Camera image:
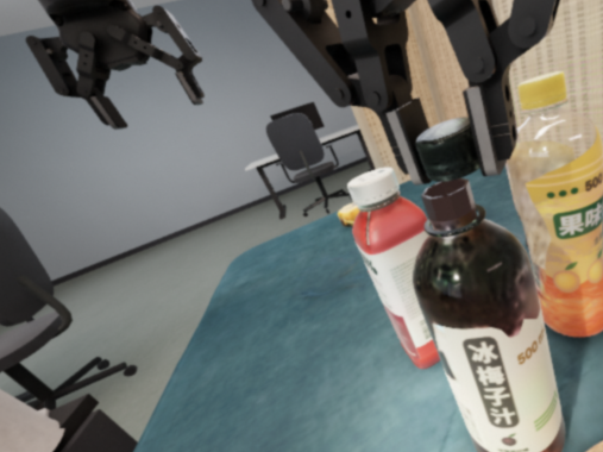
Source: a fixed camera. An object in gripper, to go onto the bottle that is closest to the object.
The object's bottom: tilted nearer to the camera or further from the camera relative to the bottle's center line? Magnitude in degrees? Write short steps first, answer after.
If it were straight, the object would be seen about 74° from end-on
It's seen about 68° from end-on
Its tail end leans 74 - 68 = 6° nearer to the camera, so its bottom points further from the camera
Final answer: Further, 6°

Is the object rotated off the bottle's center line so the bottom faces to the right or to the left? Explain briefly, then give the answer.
Bottom at [456, 166]
10 mm back along its center line: [450, 146]
If it were straight, that would be at [451, 145]
The difference has a component of 1.1 px to the left
At about 2.21 px/mm, that's 1.1 / 2.21 = 0.5 mm
Its tail end leans asin(0.5 / 10) = 3° that way, so its bottom points to the right
Final answer: Right

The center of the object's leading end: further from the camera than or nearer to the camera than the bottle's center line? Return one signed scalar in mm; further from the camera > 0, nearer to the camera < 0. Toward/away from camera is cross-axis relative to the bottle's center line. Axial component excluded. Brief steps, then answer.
Bottom at [456, 166], bottle at [444, 187]
Gap along the axis ≈ 8.3 mm
Pushed straight on, it lands at [461, 182]
Its miss has a component of 0.5 px further from the camera
Scale that way ≈ 0.67 px/mm
Offset = 0.5 / 0.67 = 0.7 mm
Final answer: 0.7
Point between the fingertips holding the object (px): [456, 160]
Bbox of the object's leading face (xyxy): [427, 151, 487, 182]
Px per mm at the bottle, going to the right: 2.1
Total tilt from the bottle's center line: 7°
